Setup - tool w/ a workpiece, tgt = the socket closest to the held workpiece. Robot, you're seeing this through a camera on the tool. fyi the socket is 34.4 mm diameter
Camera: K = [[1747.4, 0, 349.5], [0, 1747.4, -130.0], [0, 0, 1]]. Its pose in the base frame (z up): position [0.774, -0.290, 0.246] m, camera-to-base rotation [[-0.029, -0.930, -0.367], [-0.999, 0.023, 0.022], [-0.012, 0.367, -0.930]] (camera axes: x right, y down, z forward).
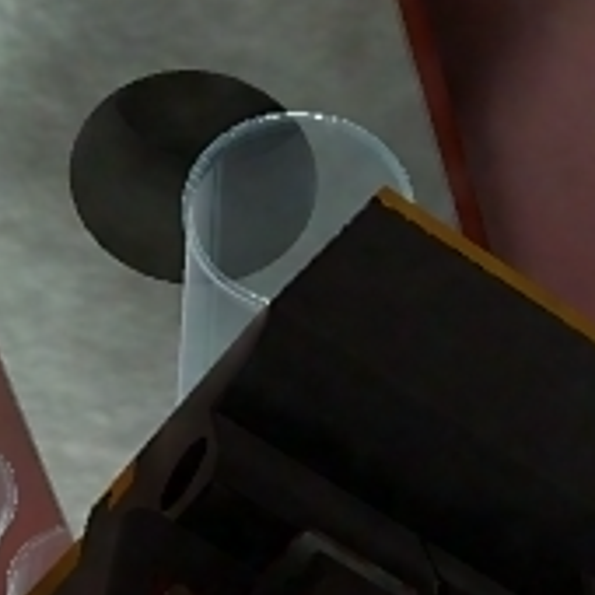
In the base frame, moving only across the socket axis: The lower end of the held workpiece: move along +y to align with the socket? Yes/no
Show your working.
Move right ≈ -15.0 mm, along [-0.16, -0.99, 0.00]
Move to the far side ≈ -1.1 mm, along [-0.99, 0.16, 0.00]
y: -15.0 × -0.99 + -1.1 × 0.16 = 14.7 mm
Answer: Yes
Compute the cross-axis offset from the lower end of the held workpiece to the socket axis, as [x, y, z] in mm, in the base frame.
[3.4, 14.6, 0.0]
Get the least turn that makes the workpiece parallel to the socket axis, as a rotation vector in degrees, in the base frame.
[0, 0, 0]
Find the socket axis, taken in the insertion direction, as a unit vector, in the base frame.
[0.00, 0.00, -1.00]
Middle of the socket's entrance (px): [193, 180]
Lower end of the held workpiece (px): [298, 211]
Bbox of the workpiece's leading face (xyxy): [182, 109, 414, 307]
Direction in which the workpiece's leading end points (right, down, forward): [0.01, -0.37, 0.93]
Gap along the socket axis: 2.9 mm
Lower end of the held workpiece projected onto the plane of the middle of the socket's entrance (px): [299, 199]
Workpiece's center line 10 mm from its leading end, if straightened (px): [295, 252]
